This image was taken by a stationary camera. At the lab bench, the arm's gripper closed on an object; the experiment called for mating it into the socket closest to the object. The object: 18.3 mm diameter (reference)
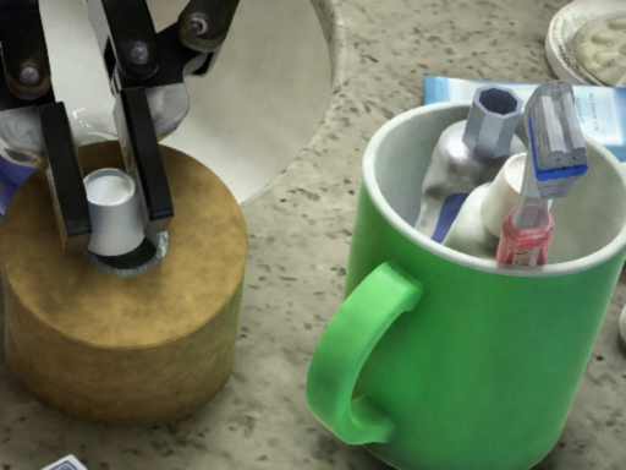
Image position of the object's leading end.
(112,233)
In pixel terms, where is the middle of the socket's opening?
(124,239)
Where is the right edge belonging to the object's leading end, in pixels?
(145,232)
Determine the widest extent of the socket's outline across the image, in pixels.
71 px
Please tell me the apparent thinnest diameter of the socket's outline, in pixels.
59 px
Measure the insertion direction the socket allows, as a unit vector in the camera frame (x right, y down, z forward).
[-0.10, 0.53, 0.84]
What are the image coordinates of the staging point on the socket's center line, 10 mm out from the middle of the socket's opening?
(124,219)
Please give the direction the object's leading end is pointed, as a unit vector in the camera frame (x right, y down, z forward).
[-0.03, 0.71, 0.70]
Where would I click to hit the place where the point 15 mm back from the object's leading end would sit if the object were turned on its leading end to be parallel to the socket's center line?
(112,204)
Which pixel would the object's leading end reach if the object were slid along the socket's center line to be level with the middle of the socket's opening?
(112,239)
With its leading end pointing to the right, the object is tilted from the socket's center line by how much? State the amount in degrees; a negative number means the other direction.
3.1
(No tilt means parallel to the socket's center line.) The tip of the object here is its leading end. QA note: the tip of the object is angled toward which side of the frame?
Right
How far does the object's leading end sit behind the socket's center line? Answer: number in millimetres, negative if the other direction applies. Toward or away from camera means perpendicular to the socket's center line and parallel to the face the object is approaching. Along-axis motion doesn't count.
-0.2
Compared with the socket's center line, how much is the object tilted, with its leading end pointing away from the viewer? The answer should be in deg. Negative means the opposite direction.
-13.4
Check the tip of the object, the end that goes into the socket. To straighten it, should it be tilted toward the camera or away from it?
Away from it
